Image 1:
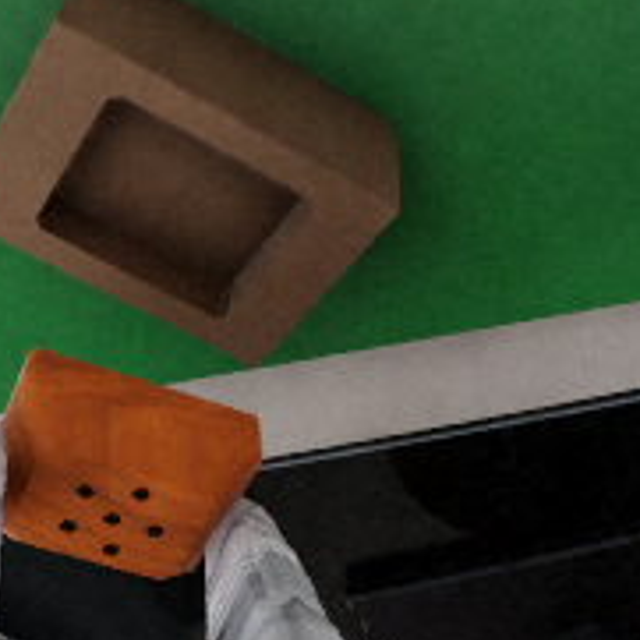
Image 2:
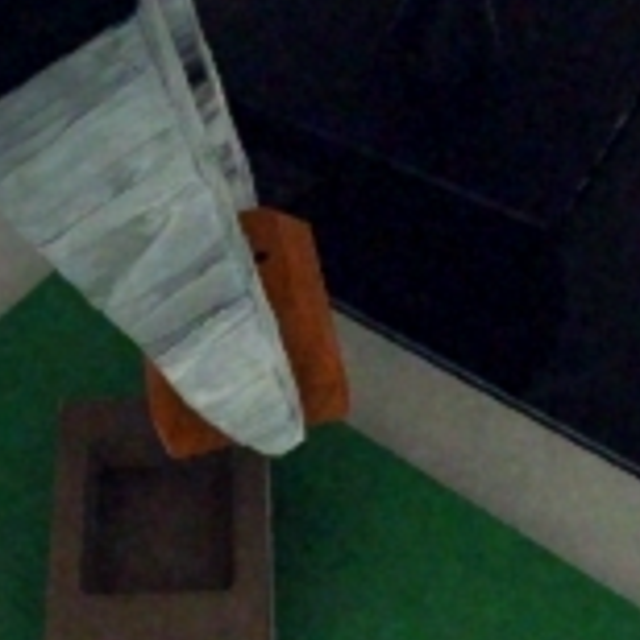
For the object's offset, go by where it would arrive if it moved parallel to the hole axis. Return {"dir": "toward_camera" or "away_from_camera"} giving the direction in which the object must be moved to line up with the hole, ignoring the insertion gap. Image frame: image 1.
{"dir": "toward_camera"}
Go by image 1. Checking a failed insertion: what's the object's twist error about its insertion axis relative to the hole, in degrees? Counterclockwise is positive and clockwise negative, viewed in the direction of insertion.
7°
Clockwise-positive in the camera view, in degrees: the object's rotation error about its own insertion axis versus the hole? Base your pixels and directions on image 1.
-7°
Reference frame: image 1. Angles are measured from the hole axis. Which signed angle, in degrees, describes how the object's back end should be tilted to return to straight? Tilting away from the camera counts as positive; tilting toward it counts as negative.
+8°
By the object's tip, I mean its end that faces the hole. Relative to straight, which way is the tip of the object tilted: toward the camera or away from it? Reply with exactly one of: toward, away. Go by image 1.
away
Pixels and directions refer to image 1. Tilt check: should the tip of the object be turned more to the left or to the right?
right
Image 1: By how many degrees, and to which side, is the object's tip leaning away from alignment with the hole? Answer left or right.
7 degrees, left
